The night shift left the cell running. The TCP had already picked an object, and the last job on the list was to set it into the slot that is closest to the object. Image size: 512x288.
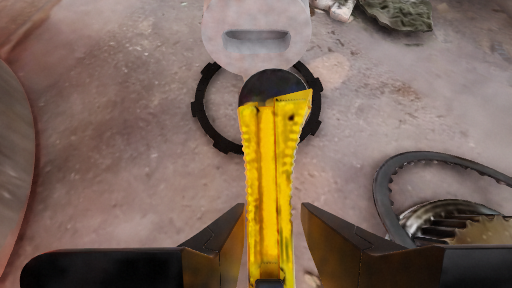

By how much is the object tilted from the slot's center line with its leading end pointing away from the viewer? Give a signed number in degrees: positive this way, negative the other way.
-10.4
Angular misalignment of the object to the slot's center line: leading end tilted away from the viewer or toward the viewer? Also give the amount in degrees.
Toward, 10.4°
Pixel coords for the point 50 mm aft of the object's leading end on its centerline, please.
(274, 152)
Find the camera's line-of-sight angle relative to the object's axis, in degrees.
60.0°
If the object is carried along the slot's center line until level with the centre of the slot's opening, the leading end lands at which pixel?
(271, 44)
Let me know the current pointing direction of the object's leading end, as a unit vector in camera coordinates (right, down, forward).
[-0.01, -0.99, 0.16]
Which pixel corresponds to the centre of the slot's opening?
(256, 42)
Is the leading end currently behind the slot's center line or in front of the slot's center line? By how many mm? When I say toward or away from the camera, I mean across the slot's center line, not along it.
Behind, 2 mm
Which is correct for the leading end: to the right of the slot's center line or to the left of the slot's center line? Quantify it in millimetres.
Right, 10 mm
